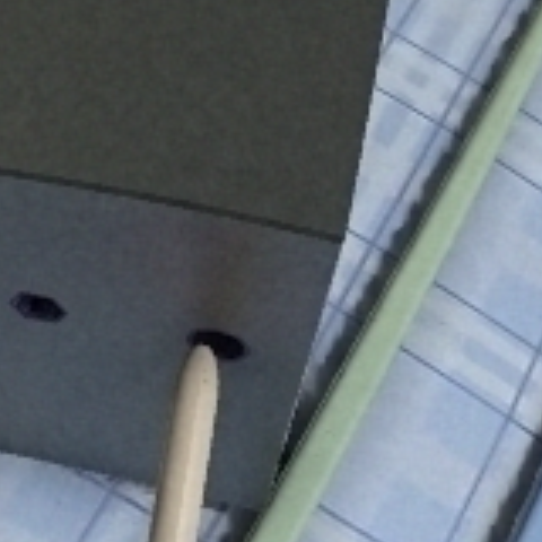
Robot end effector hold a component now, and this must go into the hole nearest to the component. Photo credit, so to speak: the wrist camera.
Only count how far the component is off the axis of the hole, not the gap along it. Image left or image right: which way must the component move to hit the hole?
Image right
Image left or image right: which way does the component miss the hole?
Image left
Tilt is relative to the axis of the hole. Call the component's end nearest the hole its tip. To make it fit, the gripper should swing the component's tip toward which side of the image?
Right
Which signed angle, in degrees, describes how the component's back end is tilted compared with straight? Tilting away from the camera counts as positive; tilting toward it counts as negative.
+7°
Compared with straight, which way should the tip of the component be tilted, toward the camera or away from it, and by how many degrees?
Away from the camera, 7°
